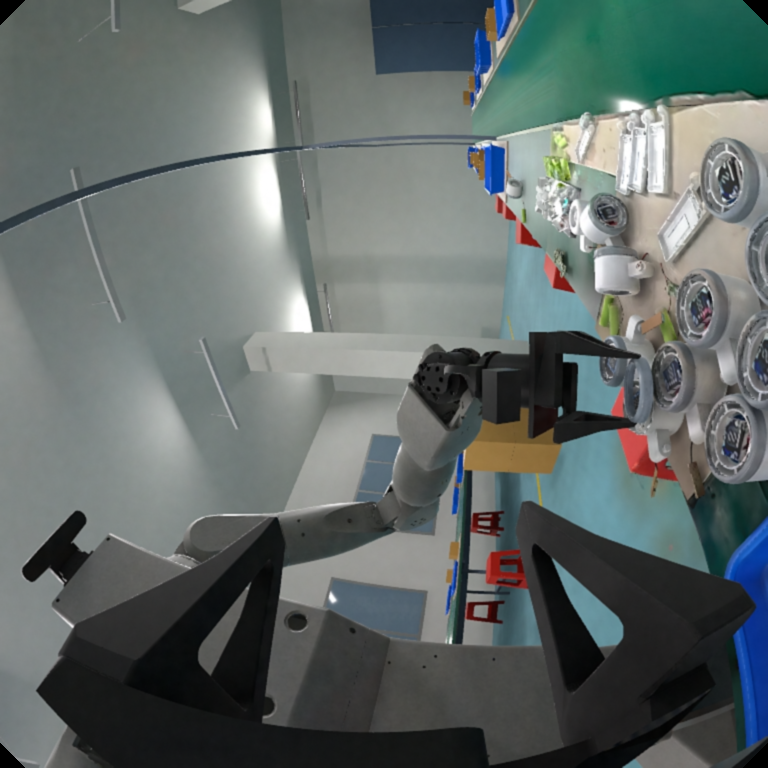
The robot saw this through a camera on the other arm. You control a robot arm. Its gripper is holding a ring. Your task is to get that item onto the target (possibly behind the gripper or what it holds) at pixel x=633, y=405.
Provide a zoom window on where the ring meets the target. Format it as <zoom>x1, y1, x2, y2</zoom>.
<zoom>590, 310, 750, 470</zoom>
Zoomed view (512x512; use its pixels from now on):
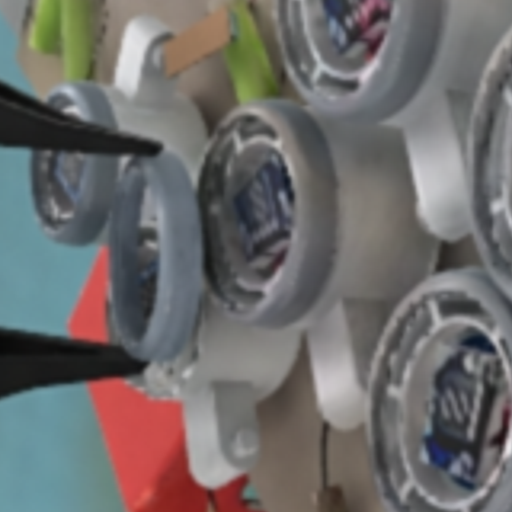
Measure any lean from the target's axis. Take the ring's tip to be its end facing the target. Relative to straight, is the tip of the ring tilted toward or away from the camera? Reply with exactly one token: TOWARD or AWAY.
TOWARD
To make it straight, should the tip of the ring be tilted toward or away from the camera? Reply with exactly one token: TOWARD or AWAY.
AWAY
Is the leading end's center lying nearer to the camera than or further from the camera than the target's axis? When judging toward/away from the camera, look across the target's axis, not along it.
nearer
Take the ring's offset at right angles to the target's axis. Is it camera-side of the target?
Yes.
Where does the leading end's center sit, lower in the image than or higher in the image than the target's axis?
higher
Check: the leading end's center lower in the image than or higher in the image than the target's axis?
higher
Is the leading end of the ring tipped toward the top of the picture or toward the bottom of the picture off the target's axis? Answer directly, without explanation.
up
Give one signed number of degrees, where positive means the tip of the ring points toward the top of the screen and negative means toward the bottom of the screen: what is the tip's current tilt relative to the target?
3
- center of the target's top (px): [140, 305]
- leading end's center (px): [167, 256]
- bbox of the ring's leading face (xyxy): [137, 150, 203, 362]
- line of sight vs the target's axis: 61°
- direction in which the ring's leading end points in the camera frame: [0.93, 0.00, -0.36]
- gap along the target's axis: 8 mm
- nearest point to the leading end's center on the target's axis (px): [119, 304]
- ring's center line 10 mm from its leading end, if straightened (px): [139, 254]
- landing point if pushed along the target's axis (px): [189, 258]
